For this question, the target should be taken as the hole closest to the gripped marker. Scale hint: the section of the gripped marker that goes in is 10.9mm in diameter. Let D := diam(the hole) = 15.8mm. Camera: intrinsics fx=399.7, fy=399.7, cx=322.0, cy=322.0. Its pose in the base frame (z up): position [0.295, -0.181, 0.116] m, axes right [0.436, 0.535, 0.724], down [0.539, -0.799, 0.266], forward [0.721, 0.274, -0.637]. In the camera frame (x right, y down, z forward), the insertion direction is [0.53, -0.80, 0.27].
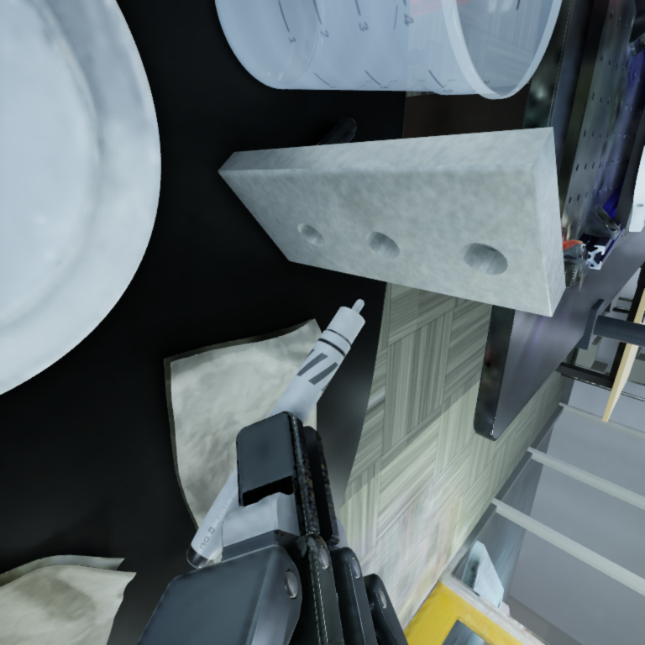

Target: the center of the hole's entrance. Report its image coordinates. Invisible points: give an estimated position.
[382, 245]
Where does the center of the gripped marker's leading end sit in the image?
[362, 300]
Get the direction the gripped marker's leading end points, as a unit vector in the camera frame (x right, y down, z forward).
[0.53, -0.80, 0.27]
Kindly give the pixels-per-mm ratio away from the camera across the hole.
1.2
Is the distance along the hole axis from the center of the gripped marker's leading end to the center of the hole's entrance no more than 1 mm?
no
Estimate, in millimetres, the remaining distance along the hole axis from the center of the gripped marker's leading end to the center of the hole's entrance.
26.0 mm
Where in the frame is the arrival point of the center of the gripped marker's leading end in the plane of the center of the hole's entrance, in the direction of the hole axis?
[394, 249]
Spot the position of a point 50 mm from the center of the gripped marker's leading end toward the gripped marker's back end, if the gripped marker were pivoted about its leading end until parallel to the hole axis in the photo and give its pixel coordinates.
[289, 411]
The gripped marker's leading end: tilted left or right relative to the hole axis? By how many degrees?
0°
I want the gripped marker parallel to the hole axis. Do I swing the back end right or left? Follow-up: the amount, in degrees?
0°
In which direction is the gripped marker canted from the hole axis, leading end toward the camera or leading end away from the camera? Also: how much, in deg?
0°
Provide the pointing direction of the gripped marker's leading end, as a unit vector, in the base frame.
[-0.01, 1.00, -0.01]
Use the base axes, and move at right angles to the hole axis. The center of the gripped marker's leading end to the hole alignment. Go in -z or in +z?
-z
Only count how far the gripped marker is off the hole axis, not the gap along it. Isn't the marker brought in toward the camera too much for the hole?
Yes
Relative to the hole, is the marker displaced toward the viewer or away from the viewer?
Toward the viewer
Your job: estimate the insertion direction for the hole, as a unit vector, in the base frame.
[0.00, 1.00, 0.00]
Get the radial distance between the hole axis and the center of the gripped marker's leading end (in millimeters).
5.7 mm
